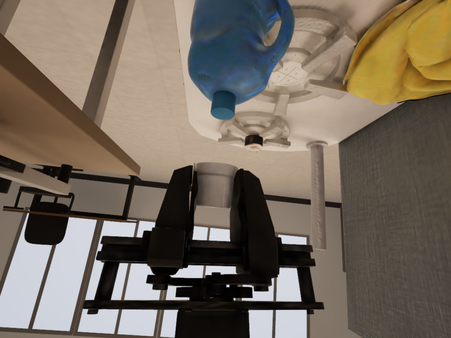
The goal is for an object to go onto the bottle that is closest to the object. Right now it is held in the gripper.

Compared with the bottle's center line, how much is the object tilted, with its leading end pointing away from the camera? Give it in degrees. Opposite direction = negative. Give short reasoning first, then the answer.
If it were straight, the object would be seen about 74° from end-on
It's seen about 79° from end-on
Its back end leans 79 - 74 = 5° away from the camera, so its leading end points towards the camera
Final answer: -5

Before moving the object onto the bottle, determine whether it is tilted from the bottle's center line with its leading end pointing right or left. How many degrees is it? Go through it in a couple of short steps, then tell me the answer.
Leading end at (216, 166)
20 mm back along its center line: (213, 200)
If it were straight, that would be at (212, 200)
The difference has a component of 0.9 px right
At about 1.76 px/mm, that's 0.9 / 1.76 = 0.5 mm
Its back end leans asin(0.5 / 20) = 1° that way, so its leading end points left
Final answer: Left, 1°

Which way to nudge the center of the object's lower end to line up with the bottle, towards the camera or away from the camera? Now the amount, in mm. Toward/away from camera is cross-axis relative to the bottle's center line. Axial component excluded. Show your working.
Leading end at (216, 166), bottle at (222, 114)
Gap along the axis ≈ 35.4 mm
Pushed straight on, it lands at (222, 112)
Its miss has a component of 1.6 px towards the camera
Scale that way ≈ 0.8 px/mm
Offset = 1.6 / 0.8 = 2.0 mm
Final answer: Away, 2.0 mm

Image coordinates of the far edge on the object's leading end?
(216, 170)

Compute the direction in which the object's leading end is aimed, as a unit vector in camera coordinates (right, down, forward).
[0.08, -0.98, 0.18]

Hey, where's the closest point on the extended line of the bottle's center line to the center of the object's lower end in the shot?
(216, 167)
